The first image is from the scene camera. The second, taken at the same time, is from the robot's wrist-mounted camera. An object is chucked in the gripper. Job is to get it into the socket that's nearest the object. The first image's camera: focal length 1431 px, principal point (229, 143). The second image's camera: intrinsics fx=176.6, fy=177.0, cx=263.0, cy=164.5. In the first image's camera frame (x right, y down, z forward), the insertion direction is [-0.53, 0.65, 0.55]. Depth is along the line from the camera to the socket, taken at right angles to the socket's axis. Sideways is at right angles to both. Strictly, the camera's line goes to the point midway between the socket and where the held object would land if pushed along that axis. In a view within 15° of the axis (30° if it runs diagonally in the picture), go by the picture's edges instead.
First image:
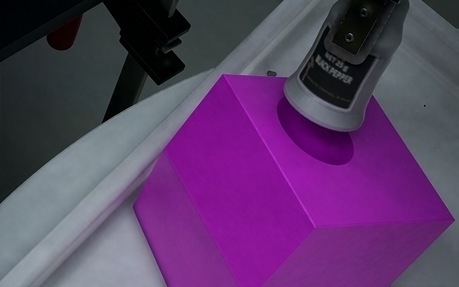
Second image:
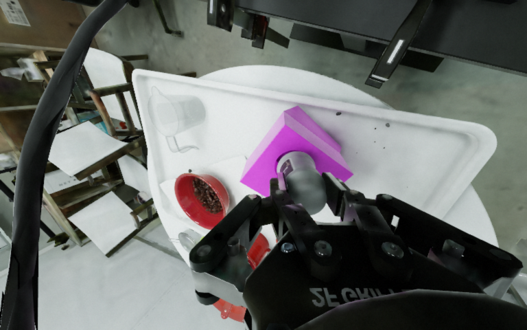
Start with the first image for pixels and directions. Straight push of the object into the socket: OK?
No. Swing the object's tail end 10.6° to the right and 2.7° nearer to the camera, pivoting on its leading end. Move the object 5 mm to the right. Then guide it straight in.
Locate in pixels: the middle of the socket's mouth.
(315, 129)
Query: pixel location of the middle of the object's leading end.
(322, 105)
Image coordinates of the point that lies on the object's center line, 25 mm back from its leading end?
(344, 65)
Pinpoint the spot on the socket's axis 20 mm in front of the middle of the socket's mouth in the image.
(338, 103)
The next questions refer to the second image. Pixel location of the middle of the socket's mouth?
(293, 167)
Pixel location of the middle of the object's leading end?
(295, 169)
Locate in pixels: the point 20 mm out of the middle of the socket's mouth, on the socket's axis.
(294, 176)
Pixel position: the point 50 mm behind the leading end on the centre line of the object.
(304, 189)
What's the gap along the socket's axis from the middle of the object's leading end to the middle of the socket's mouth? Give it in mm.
13 mm
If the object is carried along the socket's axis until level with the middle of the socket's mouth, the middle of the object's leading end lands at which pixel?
(294, 163)
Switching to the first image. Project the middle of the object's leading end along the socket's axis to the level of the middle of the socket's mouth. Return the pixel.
(308, 121)
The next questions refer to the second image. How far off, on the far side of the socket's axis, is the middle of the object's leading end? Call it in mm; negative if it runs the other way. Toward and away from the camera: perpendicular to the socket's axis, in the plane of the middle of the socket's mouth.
-5
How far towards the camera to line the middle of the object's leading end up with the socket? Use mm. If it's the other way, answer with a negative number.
-5
